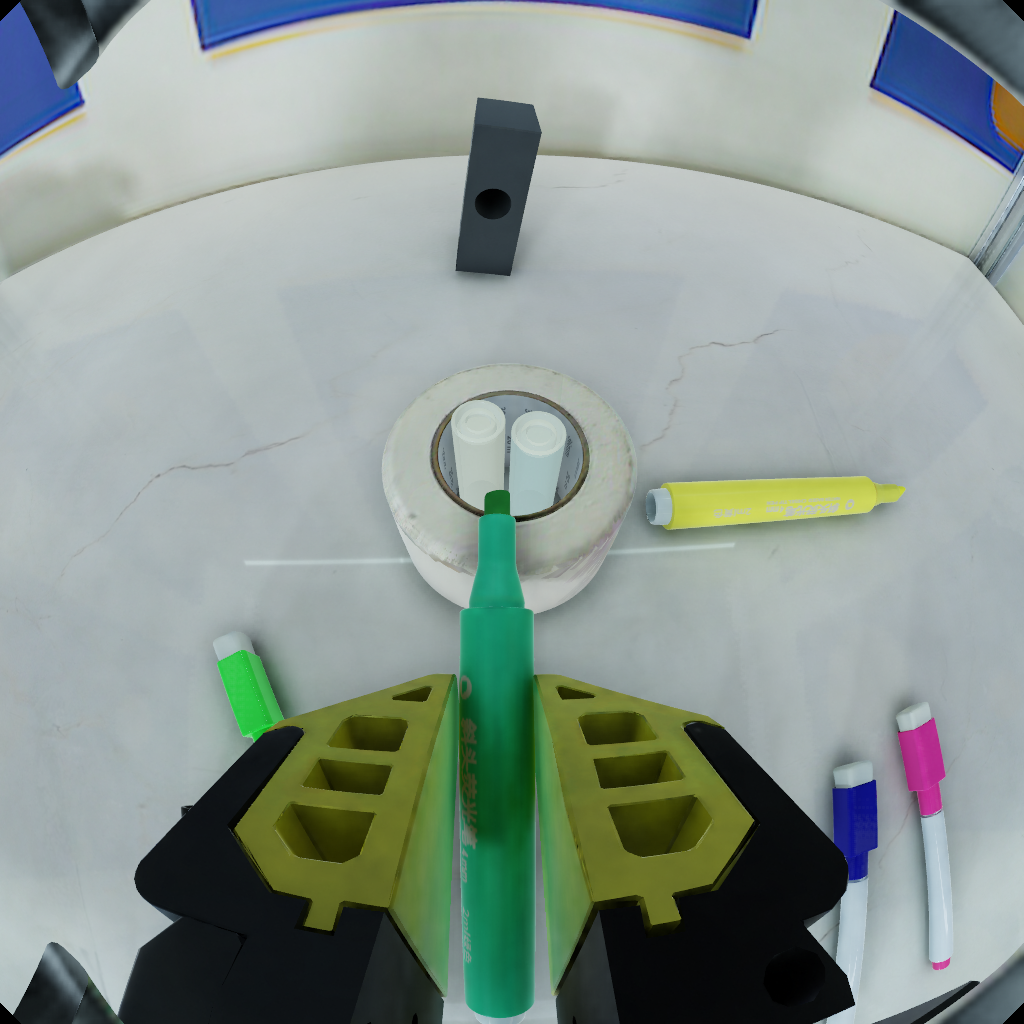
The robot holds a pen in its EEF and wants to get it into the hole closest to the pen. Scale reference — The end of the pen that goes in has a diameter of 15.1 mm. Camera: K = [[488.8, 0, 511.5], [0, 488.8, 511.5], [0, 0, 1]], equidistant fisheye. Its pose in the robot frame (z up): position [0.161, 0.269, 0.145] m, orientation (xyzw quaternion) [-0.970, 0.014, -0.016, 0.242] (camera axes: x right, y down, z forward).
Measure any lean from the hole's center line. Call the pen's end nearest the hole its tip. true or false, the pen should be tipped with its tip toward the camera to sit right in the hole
false
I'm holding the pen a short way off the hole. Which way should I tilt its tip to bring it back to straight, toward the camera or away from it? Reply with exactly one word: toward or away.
away
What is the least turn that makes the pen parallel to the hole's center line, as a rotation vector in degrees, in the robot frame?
[-10, 0, 1]
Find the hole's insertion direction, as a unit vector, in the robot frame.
[0.00, 1.00, 0.00]
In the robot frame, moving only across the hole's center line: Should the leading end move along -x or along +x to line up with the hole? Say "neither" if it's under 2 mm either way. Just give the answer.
neither
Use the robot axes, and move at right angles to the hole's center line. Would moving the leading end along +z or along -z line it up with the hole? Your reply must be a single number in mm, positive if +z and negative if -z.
-11.1
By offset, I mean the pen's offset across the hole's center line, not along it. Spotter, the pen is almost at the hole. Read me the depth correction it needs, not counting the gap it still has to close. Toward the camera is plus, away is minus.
-11.1 mm
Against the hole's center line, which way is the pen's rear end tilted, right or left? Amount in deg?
Left, 1.5°
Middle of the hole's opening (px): (493, 204)
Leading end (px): (497, 490)
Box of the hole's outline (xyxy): [474, 188, 511, 219]
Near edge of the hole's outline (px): (492, 188)
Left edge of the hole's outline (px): (474, 204)
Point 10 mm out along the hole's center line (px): (493, 213)
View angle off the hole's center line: 25.9°
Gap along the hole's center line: 157.1 mm
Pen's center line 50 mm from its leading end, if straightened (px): (504, 728)
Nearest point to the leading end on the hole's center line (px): (498, 513)
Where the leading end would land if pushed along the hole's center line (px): (492, 183)
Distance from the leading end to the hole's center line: 11.1 mm
